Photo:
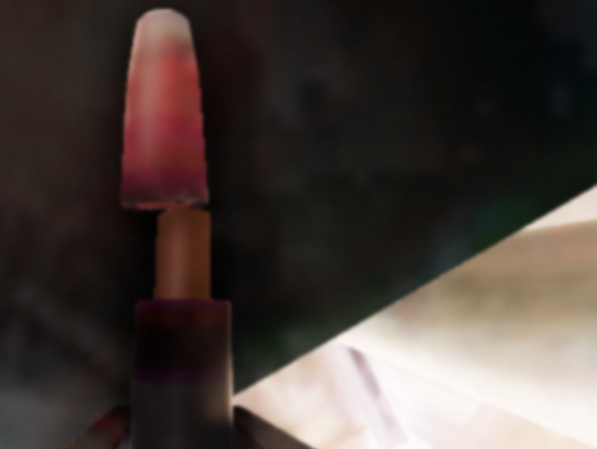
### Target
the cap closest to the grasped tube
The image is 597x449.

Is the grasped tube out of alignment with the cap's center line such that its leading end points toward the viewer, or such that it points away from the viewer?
Away
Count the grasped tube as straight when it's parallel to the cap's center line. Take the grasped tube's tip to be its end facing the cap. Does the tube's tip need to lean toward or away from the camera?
It needs to lean toward the camera.
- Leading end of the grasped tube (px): (183,214)
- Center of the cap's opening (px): (164,205)
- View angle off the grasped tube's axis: 75°
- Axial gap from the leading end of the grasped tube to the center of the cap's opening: 1.8 mm
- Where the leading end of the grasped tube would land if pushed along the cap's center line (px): (183,205)
